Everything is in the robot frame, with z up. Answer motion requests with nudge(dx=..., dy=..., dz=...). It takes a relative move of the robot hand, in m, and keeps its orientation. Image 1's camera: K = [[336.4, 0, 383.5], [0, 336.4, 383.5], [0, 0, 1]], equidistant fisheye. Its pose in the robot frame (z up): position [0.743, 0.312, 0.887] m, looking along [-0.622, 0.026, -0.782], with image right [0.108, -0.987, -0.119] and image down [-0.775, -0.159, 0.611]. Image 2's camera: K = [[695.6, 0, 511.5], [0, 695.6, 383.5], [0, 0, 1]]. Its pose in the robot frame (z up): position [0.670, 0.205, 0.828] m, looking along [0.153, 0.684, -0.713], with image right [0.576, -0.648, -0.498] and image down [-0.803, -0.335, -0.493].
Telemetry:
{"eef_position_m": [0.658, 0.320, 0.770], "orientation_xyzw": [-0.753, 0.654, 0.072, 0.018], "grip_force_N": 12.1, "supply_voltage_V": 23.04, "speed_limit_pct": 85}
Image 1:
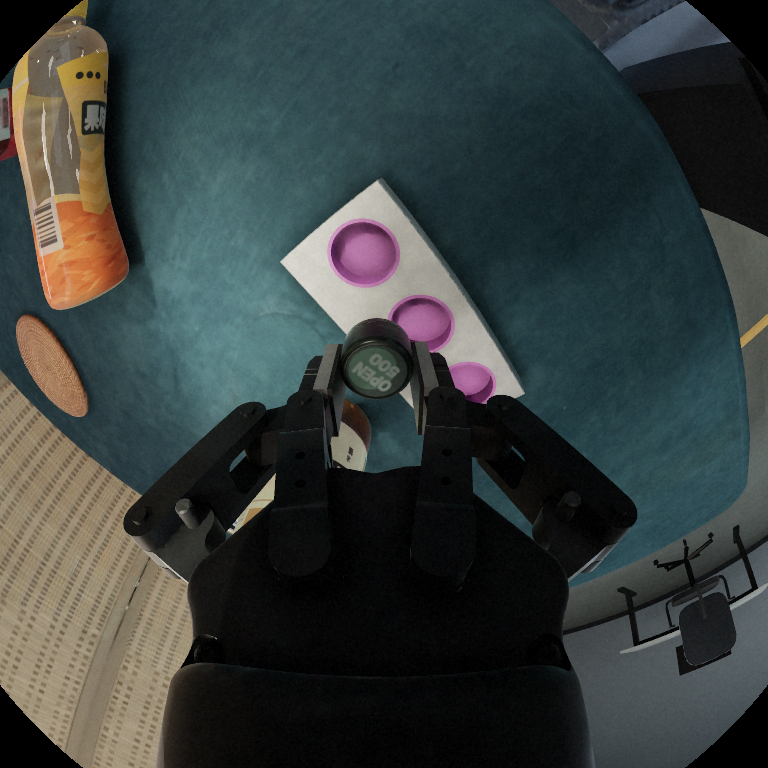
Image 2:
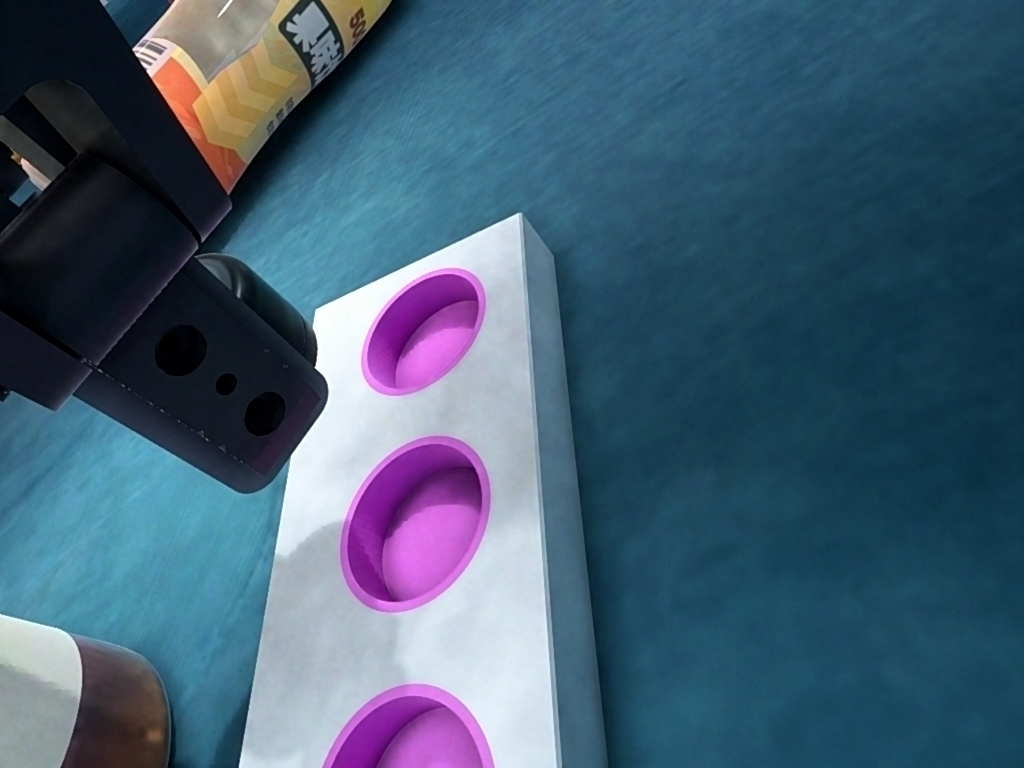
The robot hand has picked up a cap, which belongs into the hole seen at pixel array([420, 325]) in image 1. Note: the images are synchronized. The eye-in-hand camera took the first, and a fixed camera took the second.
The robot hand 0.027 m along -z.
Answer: nudge(dx=0.000, dy=0.000, dz=-0.027)
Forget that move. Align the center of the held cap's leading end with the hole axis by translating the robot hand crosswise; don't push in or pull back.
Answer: nudge(dx=-0.004, dy=-0.019, dz=0.000)
